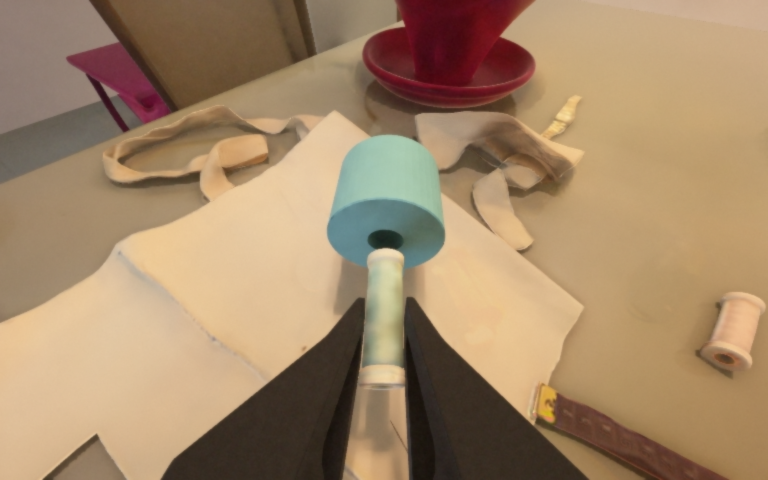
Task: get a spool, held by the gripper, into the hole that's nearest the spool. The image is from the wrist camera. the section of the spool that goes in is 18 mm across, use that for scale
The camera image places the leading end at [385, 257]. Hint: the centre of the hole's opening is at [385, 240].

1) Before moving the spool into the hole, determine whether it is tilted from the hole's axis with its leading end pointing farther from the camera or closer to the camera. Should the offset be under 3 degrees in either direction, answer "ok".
ok
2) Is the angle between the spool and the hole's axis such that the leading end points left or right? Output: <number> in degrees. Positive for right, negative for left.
-1
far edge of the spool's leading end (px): [385, 266]
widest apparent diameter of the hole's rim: 36 px
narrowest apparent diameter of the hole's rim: 22 px
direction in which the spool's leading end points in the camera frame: [0.03, -0.81, 0.58]
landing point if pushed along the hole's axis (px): [386, 240]
